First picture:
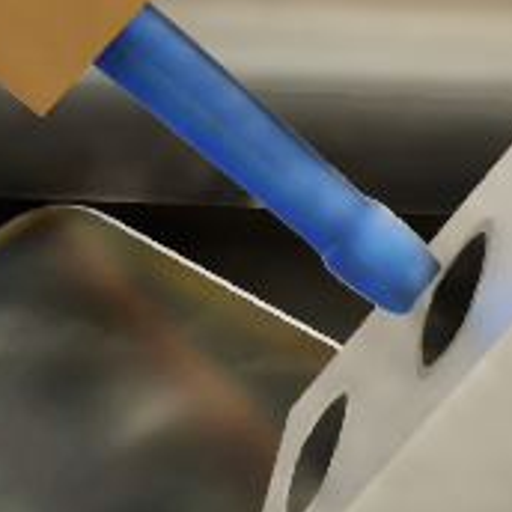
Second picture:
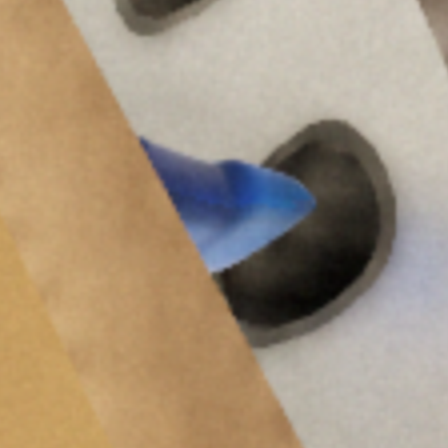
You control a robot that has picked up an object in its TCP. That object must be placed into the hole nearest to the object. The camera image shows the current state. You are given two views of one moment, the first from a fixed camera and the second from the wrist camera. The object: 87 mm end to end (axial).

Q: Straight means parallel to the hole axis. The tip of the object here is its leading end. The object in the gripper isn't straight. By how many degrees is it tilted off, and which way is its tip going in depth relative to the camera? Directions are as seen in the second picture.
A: 12°, tip away from the camera
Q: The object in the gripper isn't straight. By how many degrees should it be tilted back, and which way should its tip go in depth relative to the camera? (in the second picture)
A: 12°, tip toward the camera
